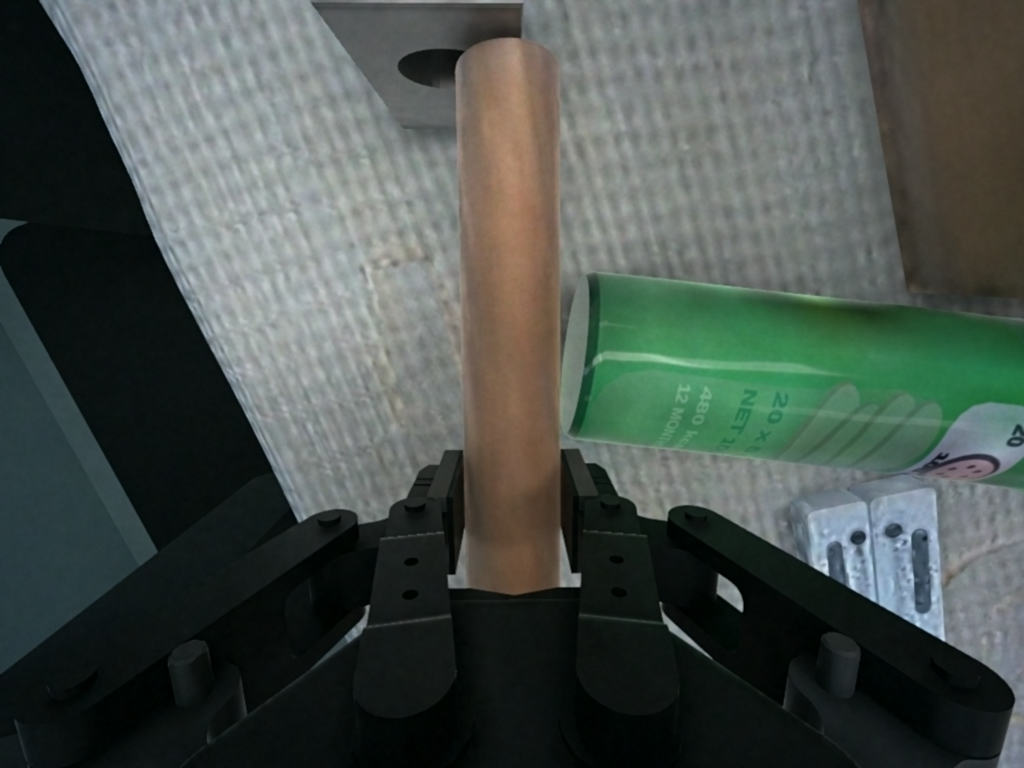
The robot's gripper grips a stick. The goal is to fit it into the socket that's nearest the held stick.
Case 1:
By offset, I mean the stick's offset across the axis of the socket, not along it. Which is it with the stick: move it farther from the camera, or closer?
Move it farther from the camera, 13 mm.
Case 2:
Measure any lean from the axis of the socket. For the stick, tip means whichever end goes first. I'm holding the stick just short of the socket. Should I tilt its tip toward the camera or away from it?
Toward the camera.
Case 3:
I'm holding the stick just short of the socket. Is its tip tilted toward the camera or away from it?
Away from the camera.
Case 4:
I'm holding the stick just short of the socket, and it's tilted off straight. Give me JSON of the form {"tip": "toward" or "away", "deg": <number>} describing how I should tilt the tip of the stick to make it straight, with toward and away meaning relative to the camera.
{"tip": "toward", "deg": 7.0}
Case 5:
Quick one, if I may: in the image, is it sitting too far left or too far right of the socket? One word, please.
right
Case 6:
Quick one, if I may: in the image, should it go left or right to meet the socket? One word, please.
left
